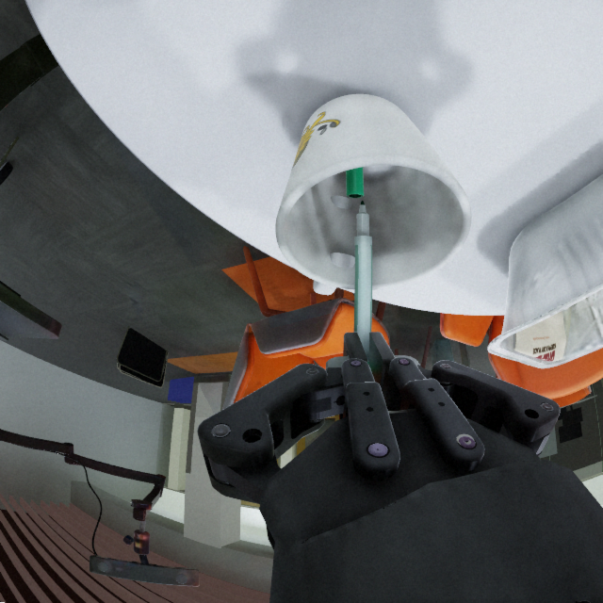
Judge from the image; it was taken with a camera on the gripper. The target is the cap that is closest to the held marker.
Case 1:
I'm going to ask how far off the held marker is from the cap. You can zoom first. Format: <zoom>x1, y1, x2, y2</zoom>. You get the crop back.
<zoom>310, 160, 410, 260</zoom>
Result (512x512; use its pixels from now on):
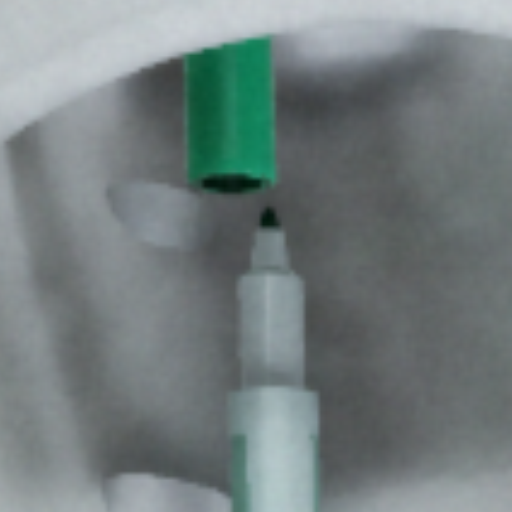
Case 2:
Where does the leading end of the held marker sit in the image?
(268, 206)
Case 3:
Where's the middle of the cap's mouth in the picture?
(232, 183)
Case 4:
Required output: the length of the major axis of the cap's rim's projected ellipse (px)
63 px
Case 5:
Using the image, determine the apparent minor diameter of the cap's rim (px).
17 px
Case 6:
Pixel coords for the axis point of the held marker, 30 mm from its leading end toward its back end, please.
(274, 471)
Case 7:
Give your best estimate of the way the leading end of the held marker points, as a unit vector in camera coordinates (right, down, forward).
[0.00, -1.00, -0.06]
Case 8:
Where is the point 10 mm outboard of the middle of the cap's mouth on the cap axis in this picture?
(234, 268)
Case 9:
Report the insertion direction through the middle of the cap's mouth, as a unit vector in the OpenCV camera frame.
[0.00, -1.00, -0.07]
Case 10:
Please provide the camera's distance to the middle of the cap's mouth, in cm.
17.9 cm
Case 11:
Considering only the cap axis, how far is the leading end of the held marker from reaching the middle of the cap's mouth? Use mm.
3.3 mm
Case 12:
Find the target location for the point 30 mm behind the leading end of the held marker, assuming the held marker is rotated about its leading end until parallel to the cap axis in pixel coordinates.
(273, 471)
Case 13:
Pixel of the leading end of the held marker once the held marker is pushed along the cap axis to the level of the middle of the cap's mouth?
(267, 179)
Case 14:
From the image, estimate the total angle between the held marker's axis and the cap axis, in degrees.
0 deg
